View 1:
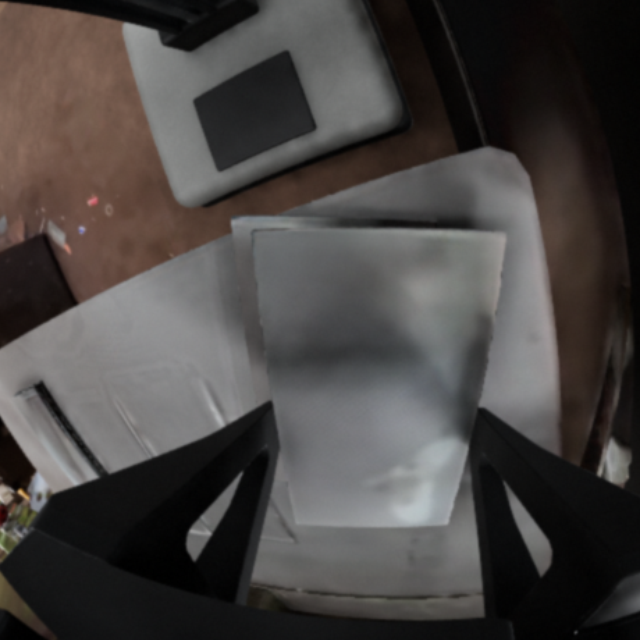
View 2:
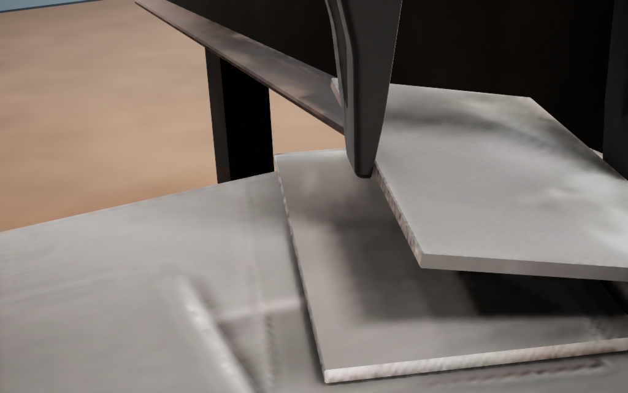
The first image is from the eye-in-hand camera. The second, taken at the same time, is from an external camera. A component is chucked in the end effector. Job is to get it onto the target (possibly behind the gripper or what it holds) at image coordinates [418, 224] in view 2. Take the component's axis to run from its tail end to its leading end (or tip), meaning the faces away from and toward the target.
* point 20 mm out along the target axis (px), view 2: [418, 145]
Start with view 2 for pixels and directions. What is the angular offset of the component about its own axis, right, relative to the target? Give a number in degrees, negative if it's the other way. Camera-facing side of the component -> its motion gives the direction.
+0.1
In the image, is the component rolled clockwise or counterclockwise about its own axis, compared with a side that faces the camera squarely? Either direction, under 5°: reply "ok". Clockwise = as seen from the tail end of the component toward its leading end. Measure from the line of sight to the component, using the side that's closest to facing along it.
counterclockwise
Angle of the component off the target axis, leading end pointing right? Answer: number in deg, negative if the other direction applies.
-9.9
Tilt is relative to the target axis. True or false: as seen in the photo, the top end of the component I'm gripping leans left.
False
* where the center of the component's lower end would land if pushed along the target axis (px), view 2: [487, 216]
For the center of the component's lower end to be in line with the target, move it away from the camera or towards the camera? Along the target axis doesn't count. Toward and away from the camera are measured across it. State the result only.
towards
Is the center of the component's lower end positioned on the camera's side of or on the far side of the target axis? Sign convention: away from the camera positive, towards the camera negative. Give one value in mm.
+5.1
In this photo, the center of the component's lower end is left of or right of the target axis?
right
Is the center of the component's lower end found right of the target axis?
yes
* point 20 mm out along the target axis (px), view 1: [314, 426]
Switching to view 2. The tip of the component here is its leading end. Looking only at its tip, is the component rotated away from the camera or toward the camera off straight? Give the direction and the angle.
Toward the camera, 2.6°
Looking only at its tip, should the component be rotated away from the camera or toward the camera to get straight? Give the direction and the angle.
Away from the camera, 2.6°
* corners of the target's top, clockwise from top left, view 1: [229, 216], [437, 221], [408, 502], [271, 479]
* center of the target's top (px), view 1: [332, 387]
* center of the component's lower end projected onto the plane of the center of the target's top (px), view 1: [382, 392]
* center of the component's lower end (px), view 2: [488, 166]
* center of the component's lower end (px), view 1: [375, 417]
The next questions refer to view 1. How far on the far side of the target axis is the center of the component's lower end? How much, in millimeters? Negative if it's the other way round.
-5.2
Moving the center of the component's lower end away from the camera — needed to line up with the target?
yes
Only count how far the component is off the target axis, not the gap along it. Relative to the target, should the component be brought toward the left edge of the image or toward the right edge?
It should be brought toward the left edge.
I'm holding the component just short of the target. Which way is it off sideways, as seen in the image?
Right.
